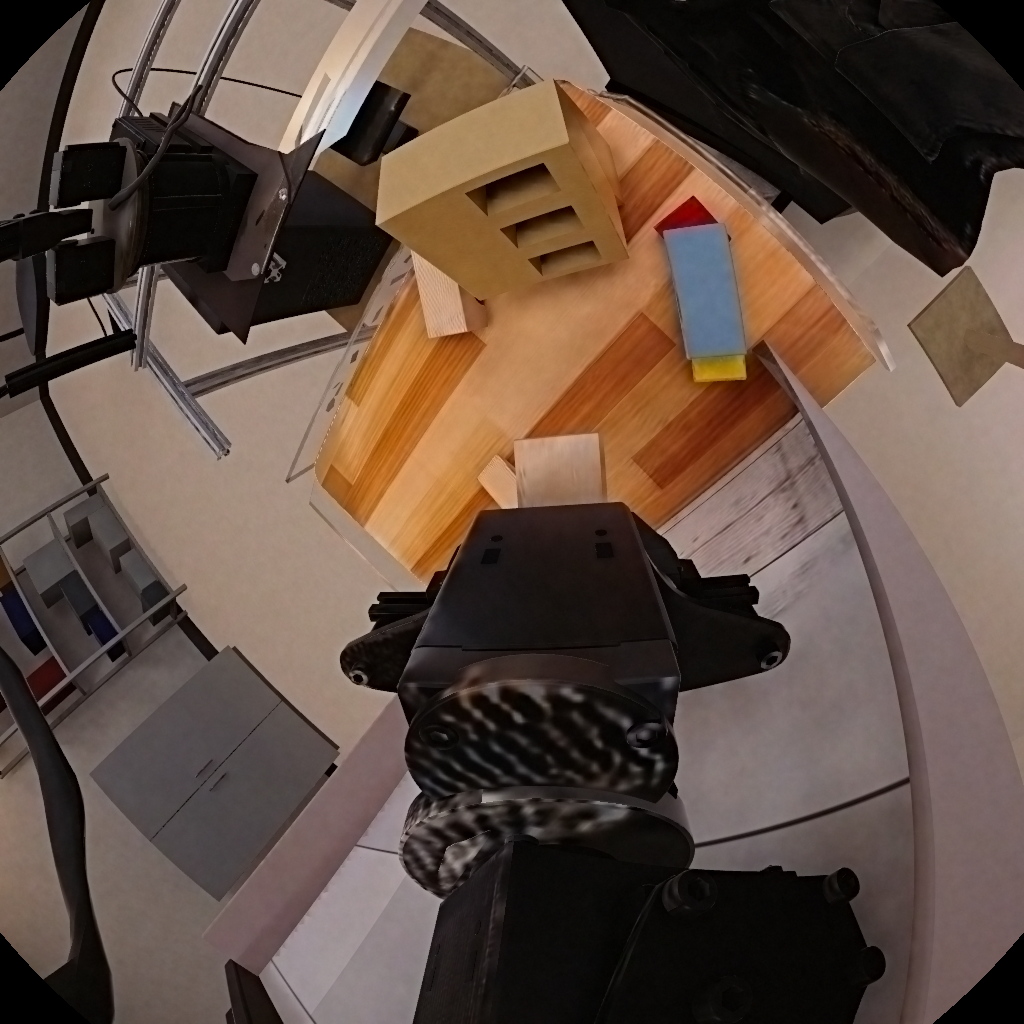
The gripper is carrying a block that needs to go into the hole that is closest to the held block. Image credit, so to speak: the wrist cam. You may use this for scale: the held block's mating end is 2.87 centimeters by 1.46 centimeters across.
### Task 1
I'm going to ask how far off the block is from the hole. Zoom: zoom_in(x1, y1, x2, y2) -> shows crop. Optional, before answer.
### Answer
zoom_in(310, 80, 770, 540)
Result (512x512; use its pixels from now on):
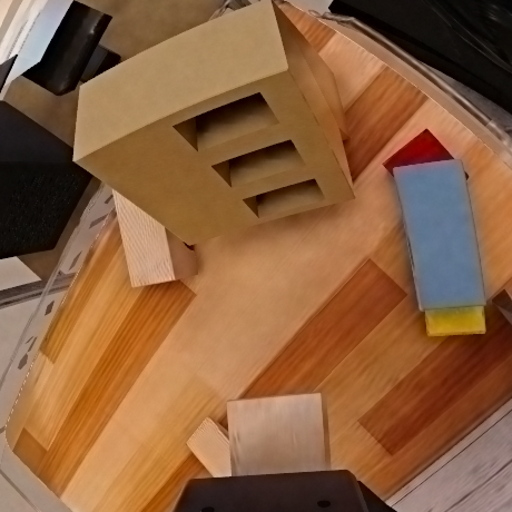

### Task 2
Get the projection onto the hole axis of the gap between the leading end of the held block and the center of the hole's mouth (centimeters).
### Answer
9.04 cm

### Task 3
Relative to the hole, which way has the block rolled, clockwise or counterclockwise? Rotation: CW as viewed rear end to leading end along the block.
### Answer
Clockwise

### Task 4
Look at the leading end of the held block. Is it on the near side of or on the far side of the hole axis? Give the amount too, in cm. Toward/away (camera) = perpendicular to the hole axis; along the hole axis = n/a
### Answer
Near side, 0.28 cm

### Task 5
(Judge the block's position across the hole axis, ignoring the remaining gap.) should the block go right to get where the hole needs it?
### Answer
yes

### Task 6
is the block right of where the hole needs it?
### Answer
no

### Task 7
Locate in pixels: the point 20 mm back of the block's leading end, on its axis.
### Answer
[282, 461]

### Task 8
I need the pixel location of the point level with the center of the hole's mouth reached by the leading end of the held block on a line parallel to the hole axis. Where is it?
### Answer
[250, 161]

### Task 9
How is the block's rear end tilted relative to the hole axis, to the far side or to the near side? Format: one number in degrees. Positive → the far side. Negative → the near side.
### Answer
7

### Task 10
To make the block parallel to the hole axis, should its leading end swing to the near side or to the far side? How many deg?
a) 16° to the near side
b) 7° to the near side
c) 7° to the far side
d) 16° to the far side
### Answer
c

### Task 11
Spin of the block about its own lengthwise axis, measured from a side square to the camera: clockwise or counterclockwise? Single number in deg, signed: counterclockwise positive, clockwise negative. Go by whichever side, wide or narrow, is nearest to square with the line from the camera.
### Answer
12

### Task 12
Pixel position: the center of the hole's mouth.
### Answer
[259, 164]

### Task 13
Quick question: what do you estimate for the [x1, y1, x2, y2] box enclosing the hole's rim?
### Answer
[210, 139, 306, 188]

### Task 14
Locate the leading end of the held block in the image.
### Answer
[277, 396]

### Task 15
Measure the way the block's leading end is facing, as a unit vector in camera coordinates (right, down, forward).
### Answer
[-0.07, -0.99, -0.07]

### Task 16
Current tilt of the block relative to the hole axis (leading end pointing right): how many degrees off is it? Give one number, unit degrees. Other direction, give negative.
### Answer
1
